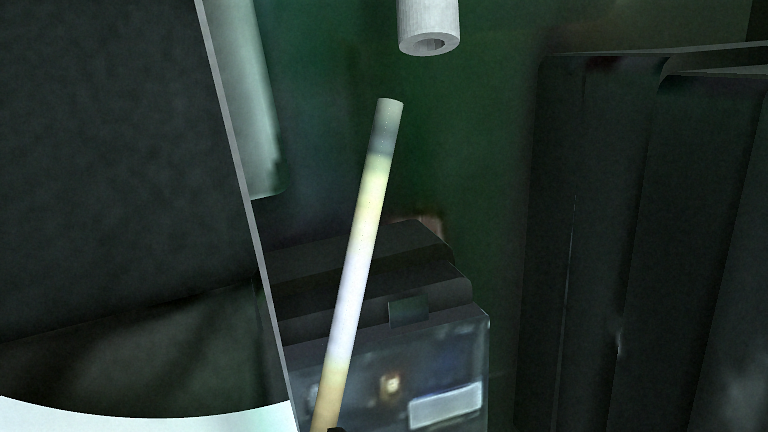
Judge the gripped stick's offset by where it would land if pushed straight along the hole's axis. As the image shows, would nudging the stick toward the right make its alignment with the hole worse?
No
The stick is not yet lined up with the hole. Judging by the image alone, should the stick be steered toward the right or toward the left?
Toward the right
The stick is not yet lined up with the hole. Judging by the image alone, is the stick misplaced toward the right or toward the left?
Toward the left
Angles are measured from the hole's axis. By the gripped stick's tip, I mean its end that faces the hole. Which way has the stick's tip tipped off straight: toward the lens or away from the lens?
Toward the lens, by 2.3°.
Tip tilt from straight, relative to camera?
2.3° toward the camera.
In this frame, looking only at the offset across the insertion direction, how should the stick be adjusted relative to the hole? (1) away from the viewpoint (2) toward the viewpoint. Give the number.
2
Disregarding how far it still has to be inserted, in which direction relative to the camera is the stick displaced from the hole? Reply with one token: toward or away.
away
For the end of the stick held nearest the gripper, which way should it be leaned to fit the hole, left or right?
right
